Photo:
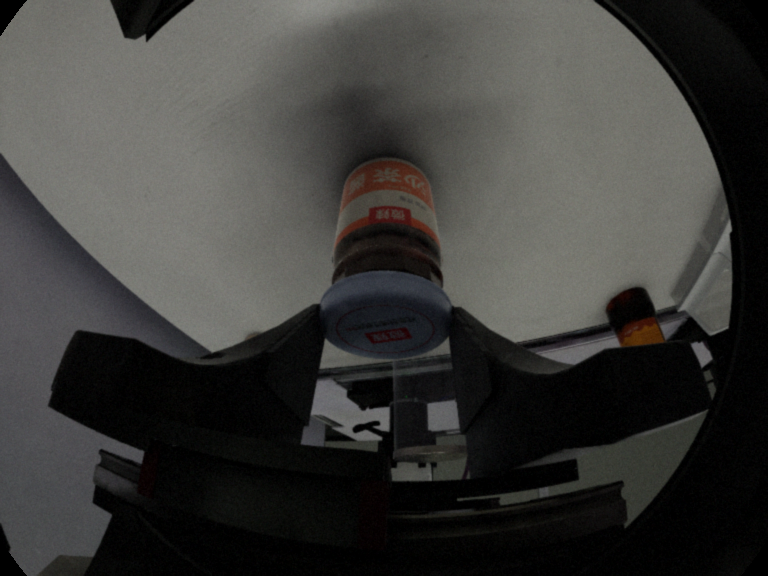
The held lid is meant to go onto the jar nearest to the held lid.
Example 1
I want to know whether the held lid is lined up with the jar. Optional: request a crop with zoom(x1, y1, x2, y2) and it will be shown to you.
zoom(230, 170, 470, 410)
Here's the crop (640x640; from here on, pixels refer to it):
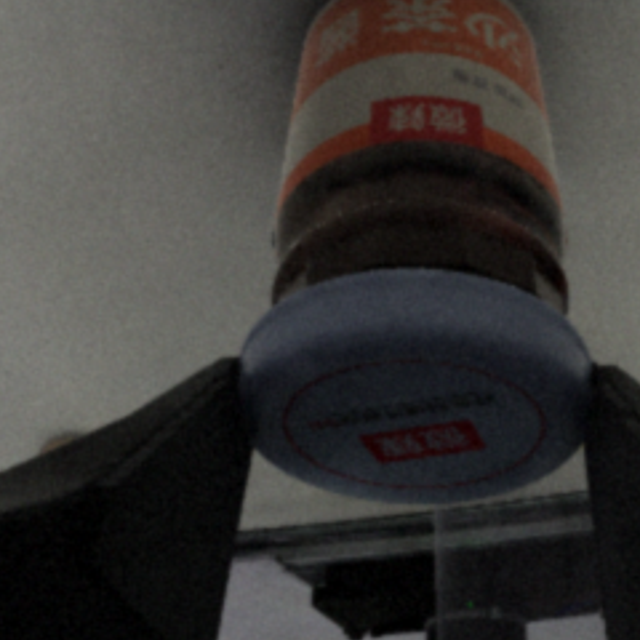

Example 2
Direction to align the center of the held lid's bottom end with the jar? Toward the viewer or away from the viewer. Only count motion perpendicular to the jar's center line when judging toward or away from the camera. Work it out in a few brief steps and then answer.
Leading end at x=415, y=379, jar at x=419, y=356
Gap along the axis ≈ 9.1 mm
Pushed straight on, it lands at x=415, y=338
Its miss has a component of 18.0 px toward the viewer
Scale that way ≈ 3.05 px/mm
Offset = 18.0 / 3.05 = 5.9 mm
Answer: away
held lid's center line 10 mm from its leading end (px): x=414, y=428
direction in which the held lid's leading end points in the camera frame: [0.02, -0.80, 0.60]
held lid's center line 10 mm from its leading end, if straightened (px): x=414, y=428
